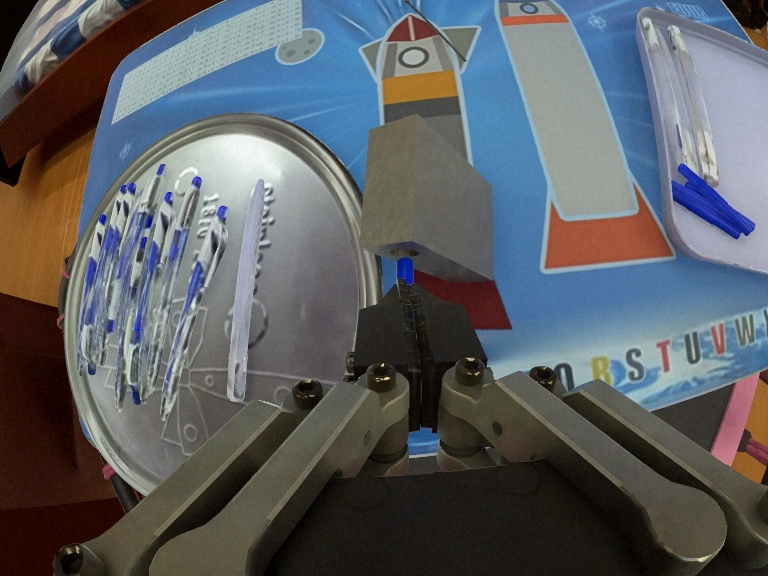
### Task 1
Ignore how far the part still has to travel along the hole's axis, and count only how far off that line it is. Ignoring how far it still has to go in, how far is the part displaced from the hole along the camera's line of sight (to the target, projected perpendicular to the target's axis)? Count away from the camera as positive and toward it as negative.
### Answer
+2.2 mm
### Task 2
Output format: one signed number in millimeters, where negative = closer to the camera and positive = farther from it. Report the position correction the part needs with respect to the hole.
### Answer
-2.2
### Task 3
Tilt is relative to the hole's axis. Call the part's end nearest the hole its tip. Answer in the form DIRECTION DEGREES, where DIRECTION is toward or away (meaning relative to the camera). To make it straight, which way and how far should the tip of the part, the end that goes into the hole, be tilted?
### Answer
toward 10
